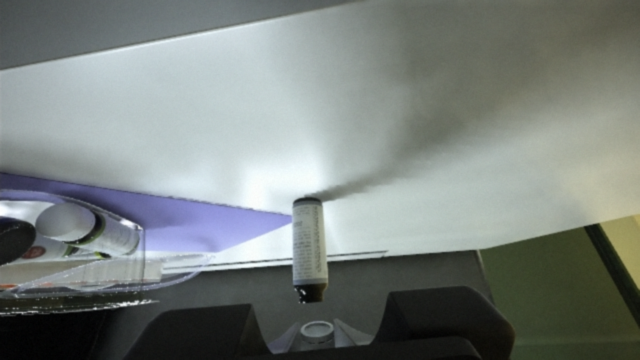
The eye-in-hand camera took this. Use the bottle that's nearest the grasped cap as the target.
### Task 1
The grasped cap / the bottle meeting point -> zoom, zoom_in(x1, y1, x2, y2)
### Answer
zoom_in(280, 260, 380, 360)
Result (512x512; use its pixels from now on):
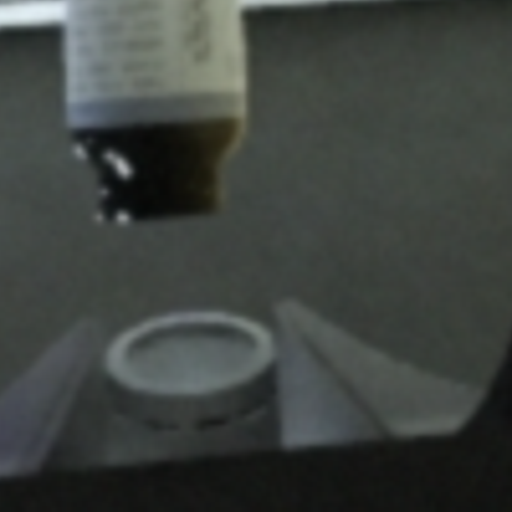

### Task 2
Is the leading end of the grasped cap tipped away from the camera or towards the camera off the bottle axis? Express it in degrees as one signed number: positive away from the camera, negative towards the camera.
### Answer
-13
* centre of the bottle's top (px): (161, 213)
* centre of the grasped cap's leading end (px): (191, 350)
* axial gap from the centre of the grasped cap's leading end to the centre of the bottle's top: 14.6 mm
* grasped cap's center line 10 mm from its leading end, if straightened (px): (195, 450)
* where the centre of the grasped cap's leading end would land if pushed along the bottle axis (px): (184, 214)
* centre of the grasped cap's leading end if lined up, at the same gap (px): (166, 345)
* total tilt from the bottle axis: 13°
